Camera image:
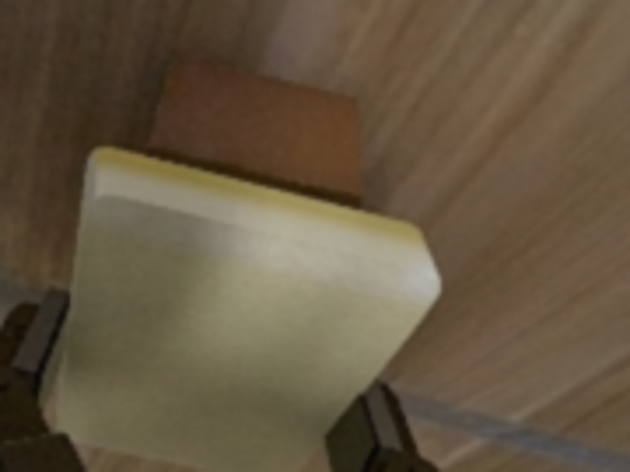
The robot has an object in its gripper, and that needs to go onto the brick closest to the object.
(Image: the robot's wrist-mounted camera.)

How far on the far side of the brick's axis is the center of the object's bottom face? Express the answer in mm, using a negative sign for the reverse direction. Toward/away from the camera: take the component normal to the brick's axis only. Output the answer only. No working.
-9
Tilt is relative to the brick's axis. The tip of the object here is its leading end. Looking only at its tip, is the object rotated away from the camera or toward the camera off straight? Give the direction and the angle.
Away from the camera, 2.5°
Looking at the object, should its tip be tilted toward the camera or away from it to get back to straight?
toward
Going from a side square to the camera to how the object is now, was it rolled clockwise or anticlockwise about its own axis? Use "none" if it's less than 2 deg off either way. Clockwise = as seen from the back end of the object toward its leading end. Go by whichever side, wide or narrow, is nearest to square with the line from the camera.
Clockwise
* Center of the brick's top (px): (212, 295)
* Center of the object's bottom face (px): (207, 321)
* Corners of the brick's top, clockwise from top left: (146, 143), (366, 196), (254, 393), (106, 362)
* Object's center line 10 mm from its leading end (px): (203, 353)
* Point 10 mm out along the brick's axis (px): (208, 323)
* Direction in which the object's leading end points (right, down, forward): [0.10, -0.73, 0.68]
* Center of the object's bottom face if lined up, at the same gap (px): (205, 339)
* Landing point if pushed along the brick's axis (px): (214, 276)
